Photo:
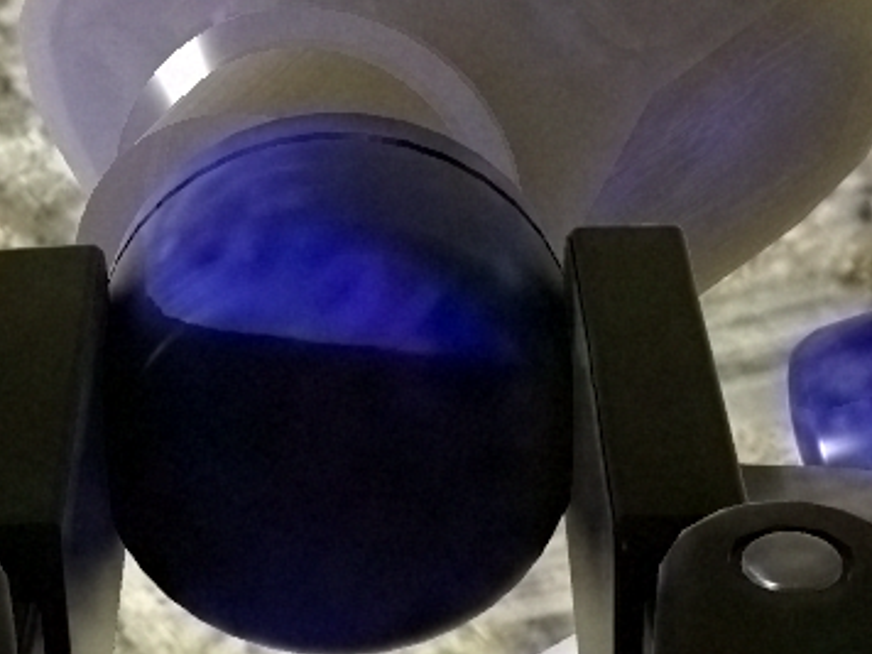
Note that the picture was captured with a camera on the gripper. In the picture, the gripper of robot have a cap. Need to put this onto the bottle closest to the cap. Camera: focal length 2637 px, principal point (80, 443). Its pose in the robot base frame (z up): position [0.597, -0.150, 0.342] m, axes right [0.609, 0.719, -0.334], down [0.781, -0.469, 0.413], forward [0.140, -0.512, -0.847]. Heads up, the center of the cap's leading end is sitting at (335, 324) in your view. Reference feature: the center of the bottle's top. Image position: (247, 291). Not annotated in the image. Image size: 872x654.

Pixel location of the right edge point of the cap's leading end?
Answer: (570, 328)
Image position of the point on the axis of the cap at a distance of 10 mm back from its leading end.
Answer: (334, 399)
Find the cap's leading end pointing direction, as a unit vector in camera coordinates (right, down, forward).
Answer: [0.09, -0.51, 0.86]
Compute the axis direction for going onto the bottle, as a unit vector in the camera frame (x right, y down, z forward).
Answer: [0.33, -0.41, 0.85]
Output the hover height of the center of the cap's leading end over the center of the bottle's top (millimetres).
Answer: 8 mm
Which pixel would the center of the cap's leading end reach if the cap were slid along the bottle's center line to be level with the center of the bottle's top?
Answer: (363, 282)
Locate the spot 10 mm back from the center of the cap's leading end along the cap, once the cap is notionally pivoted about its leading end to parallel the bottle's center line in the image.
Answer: (295, 384)
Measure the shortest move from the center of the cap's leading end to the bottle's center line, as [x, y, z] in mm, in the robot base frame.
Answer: [-3.9, -7.4, 0.0]
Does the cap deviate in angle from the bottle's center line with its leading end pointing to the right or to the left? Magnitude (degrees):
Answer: Left, 14°
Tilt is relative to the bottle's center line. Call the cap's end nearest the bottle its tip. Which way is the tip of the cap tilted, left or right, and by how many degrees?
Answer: Left, 14 degrees
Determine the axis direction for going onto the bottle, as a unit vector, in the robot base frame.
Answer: [0.00, 0.00, -1.00]
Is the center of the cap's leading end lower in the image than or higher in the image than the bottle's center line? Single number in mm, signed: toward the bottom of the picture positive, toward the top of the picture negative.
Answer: -2
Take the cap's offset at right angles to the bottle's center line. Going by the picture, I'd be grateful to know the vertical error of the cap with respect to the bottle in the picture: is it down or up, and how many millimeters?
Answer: Up, 2 mm
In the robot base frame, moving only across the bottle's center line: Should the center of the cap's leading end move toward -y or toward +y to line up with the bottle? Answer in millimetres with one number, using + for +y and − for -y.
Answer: -7
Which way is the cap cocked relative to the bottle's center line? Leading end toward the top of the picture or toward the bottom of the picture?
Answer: Up
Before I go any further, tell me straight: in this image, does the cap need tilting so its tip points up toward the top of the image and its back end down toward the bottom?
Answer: No
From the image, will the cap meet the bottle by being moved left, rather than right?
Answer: Yes
